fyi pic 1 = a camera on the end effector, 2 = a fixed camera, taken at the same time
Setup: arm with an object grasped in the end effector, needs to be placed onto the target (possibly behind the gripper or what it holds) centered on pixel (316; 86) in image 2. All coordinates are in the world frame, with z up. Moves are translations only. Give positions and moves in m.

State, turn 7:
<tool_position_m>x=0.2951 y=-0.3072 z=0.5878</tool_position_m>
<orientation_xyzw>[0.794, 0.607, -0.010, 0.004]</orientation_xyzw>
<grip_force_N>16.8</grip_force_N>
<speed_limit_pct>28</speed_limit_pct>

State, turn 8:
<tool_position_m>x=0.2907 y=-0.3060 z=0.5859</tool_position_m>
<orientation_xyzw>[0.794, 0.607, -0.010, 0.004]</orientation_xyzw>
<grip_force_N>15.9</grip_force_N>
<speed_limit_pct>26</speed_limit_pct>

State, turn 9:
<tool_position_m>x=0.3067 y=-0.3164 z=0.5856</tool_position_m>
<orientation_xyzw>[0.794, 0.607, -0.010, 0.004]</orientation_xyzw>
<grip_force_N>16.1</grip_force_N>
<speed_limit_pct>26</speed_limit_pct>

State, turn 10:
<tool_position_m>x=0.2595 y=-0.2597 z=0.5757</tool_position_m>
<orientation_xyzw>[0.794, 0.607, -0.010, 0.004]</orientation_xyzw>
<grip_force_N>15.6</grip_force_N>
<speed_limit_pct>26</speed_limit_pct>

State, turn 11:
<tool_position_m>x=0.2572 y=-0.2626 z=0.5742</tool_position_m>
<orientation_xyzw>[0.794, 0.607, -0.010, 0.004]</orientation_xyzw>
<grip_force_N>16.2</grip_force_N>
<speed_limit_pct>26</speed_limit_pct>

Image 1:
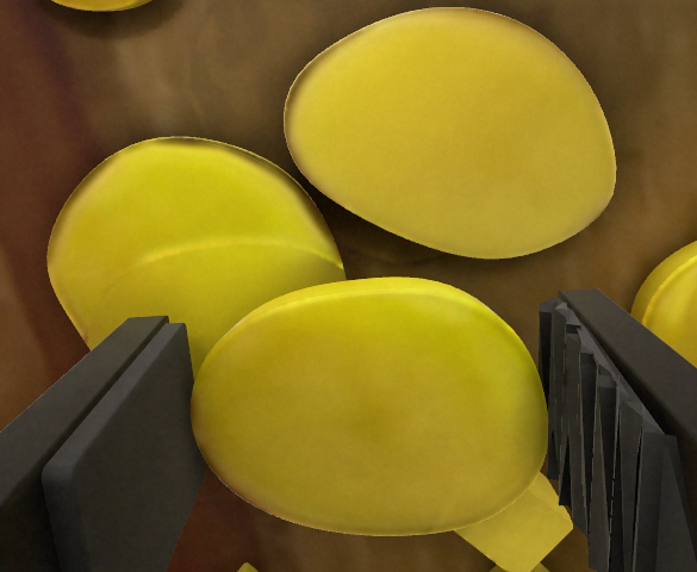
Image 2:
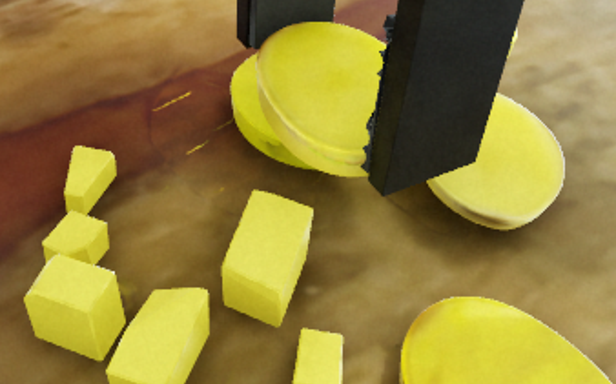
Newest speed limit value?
26%
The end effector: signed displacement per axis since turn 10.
x=-0.0023 y=-0.0029 z=-0.0015
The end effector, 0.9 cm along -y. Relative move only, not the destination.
x=0.0000 y=-0.0090 z=0.0000
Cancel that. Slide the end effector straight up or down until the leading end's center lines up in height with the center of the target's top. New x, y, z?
x=0.2572 y=-0.2626 z=0.5542
